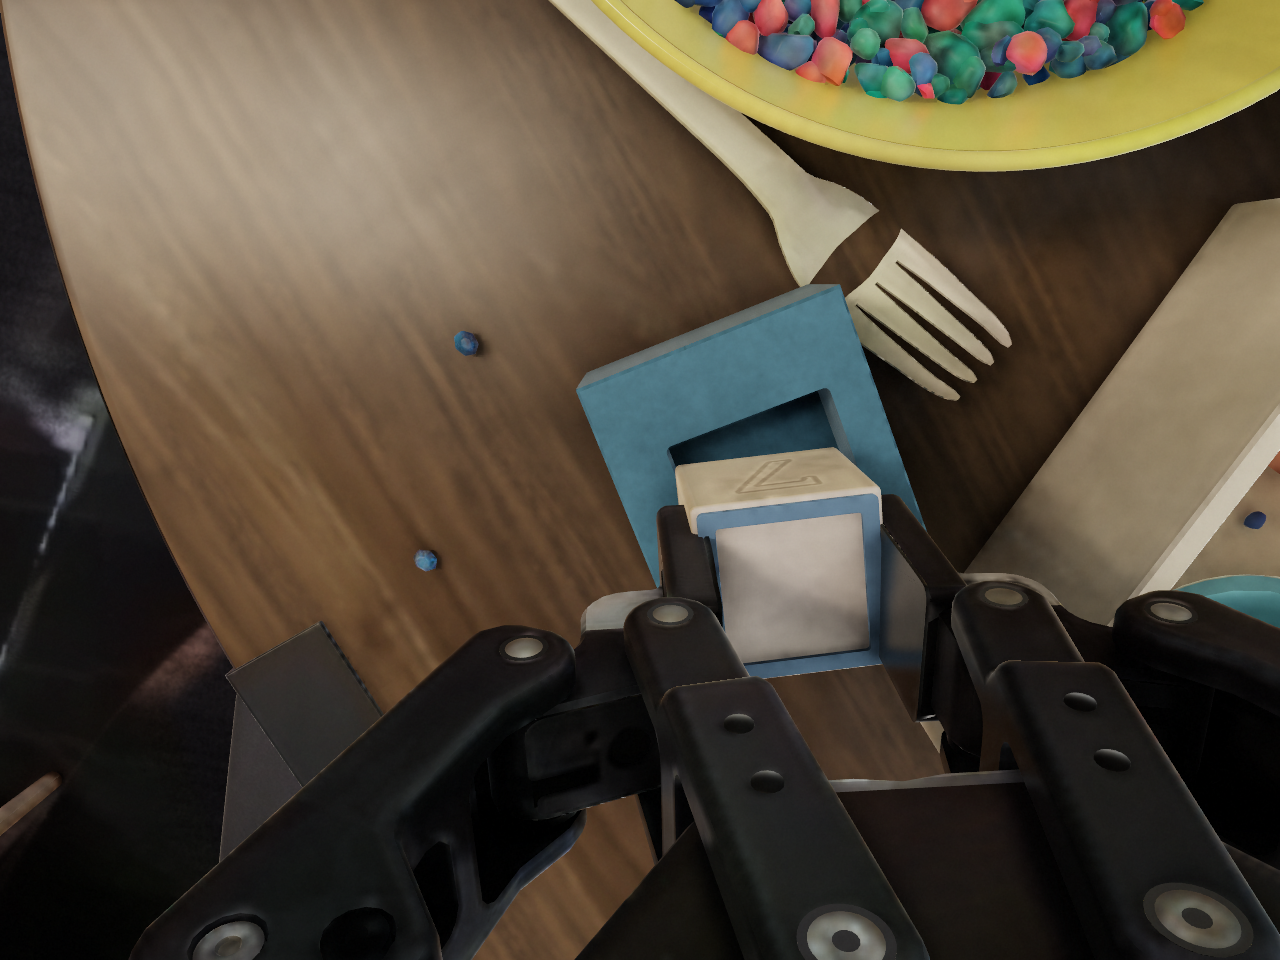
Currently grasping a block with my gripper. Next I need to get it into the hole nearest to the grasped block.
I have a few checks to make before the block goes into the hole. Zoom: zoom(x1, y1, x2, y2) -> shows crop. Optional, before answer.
zoom(550, 300, 1000, 750)
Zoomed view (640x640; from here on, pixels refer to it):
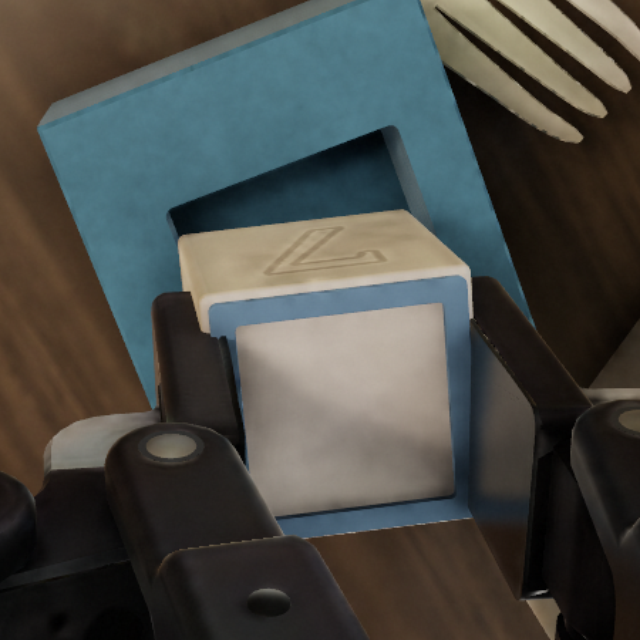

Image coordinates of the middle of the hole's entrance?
(321, 280)

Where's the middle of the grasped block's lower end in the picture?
(302, 332)

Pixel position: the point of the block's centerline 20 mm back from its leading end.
(332, 382)

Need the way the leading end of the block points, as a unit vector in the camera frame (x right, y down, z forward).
[-0.06, -0.24, 0.97]

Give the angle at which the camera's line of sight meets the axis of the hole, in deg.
14.3°

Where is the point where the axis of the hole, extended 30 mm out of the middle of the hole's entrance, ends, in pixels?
(355, 334)

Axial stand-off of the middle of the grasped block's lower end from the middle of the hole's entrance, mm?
Can't tell exactly from nearly end-on: probably 2 to 22 mm. A look from the side would settle it.

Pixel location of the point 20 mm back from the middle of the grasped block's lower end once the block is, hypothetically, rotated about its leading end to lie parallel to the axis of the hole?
(322, 374)

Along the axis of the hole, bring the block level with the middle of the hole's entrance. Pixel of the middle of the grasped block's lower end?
(293, 312)

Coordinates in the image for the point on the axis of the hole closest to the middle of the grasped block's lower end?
(332, 297)

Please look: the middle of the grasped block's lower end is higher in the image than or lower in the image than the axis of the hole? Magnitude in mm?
Lower, 5 mm

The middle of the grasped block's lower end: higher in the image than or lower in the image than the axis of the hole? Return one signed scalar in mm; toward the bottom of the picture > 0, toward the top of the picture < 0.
5

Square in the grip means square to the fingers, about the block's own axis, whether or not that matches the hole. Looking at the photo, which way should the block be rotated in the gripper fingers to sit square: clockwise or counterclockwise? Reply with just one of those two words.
clockwise

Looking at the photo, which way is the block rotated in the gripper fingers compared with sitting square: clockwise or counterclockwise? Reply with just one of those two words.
counterclockwise

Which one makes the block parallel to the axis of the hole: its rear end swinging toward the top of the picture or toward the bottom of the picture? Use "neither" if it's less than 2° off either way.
Up

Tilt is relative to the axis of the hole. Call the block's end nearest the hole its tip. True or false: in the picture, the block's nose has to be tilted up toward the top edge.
False

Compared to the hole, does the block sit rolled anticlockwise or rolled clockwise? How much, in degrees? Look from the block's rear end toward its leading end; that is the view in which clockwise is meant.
Clockwise, 15.0°

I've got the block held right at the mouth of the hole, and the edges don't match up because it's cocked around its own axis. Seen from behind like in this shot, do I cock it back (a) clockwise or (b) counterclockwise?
b

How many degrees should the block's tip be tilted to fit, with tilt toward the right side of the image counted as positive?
3.5°

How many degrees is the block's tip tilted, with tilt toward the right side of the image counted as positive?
-3.5°
